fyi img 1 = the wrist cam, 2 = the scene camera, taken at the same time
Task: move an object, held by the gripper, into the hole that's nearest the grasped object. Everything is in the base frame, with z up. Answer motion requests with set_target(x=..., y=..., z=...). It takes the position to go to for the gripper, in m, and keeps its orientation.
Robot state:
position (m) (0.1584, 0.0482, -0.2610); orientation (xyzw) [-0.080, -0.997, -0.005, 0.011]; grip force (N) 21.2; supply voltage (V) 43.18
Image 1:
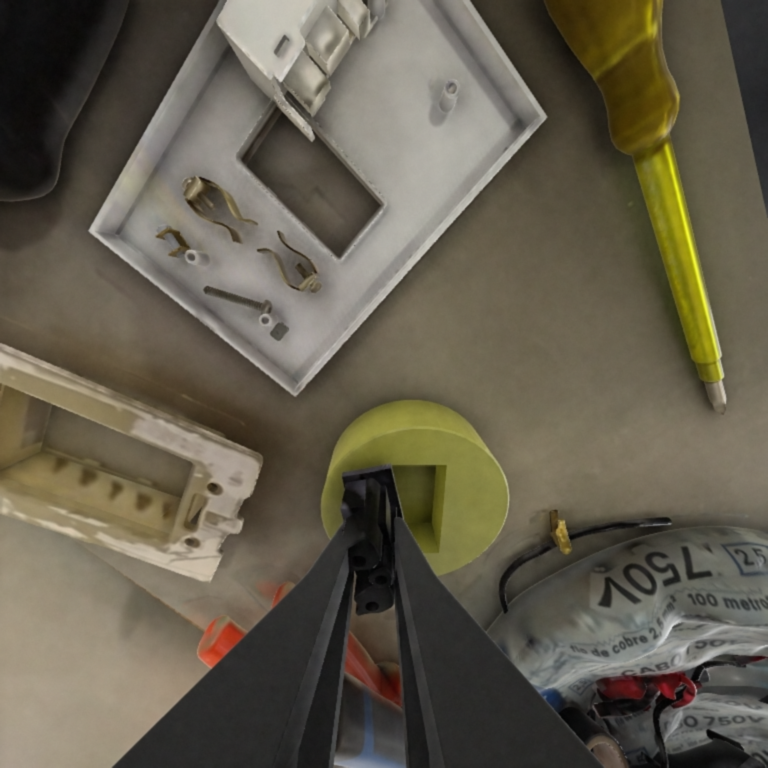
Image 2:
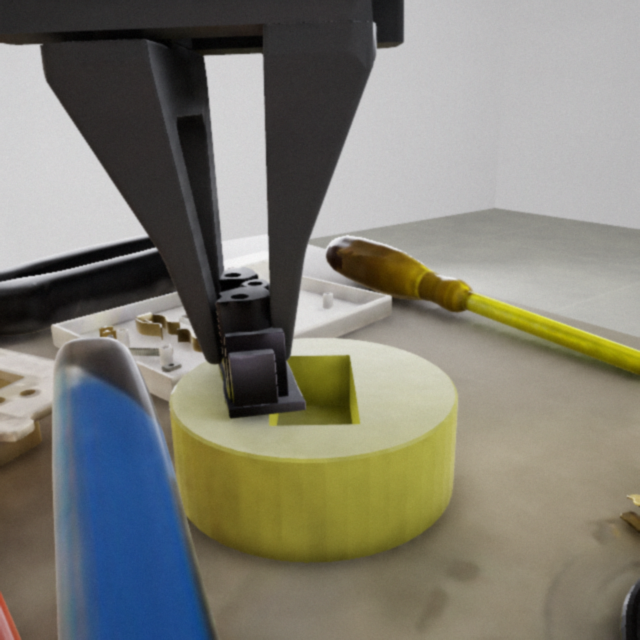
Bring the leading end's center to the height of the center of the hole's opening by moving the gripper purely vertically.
set_target(x=0.1584, y=0.0482, z=-0.2621)
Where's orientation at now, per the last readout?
[-0.080, -0.997, -0.005, 0.011]
